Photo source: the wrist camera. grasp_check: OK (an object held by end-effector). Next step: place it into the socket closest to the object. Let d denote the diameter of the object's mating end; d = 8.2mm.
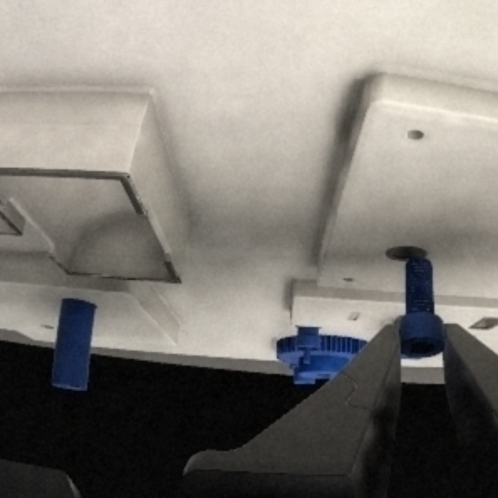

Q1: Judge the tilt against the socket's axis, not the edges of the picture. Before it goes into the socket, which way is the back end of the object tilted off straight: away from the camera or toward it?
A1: The back end is tilted 17° toward the camera.
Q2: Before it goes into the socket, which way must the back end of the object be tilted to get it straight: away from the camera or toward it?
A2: The back end must be tilted 17° away from the camera.
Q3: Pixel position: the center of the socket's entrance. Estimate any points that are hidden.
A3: (406, 254)
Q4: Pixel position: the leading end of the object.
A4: (418, 264)
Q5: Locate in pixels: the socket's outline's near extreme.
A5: (406, 248)
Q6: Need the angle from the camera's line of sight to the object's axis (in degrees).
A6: 53
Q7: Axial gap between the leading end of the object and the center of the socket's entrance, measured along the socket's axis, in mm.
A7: 3.5 mm
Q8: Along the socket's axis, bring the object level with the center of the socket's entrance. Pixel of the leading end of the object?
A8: (418, 254)
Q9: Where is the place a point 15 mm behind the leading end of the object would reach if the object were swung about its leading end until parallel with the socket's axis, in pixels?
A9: (419, 313)
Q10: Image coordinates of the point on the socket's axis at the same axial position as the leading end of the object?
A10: (406, 264)
